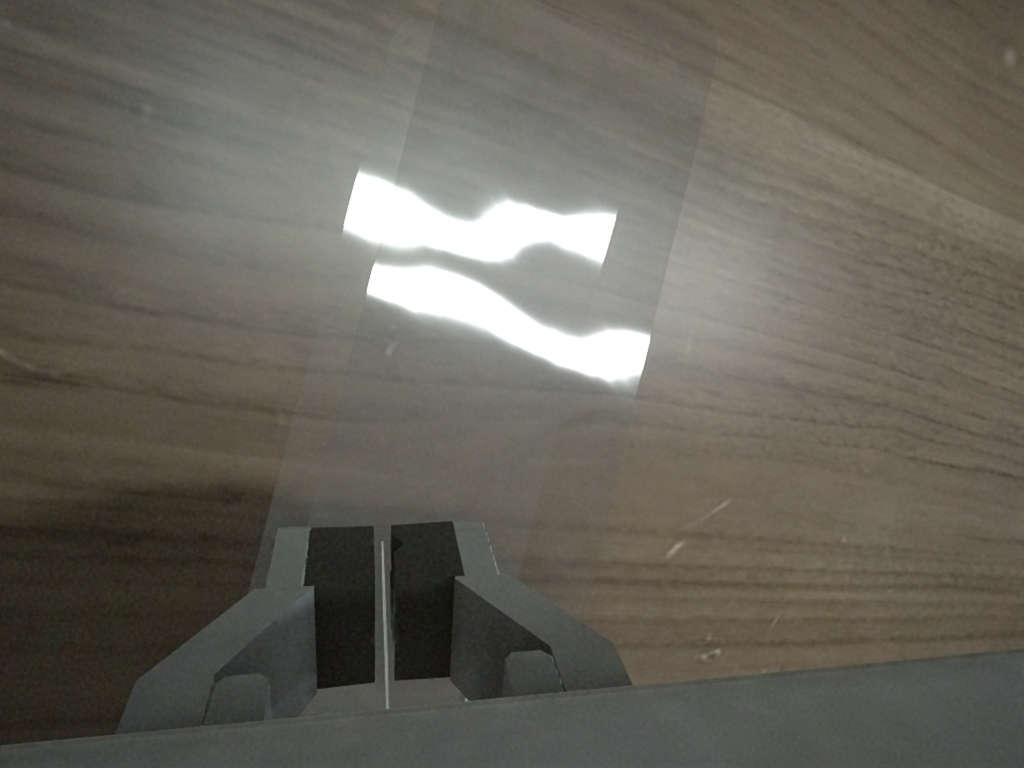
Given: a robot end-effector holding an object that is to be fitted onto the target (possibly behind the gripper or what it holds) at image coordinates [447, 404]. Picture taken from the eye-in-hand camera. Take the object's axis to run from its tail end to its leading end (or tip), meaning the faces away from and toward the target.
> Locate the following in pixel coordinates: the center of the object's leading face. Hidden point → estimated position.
[515, 333]

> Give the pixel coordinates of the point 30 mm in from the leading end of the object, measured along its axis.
[589, 330]

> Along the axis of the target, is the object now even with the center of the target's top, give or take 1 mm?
No

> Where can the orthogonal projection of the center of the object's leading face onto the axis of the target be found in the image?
[480, 420]

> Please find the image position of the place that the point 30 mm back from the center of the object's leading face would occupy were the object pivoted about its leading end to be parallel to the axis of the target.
[589, 345]

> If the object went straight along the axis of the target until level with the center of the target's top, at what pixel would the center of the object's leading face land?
[478, 327]

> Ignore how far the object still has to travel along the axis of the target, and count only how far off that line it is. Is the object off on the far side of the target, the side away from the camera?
Yes

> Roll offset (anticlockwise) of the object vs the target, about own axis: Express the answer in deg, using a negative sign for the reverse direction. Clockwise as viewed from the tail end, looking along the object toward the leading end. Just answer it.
-1

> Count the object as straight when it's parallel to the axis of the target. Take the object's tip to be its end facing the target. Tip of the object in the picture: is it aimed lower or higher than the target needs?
lower

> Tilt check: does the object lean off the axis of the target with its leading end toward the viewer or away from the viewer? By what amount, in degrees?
Away, 1°

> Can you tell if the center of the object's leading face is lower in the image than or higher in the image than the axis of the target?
Higher

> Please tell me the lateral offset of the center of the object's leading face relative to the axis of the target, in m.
0.0185 m
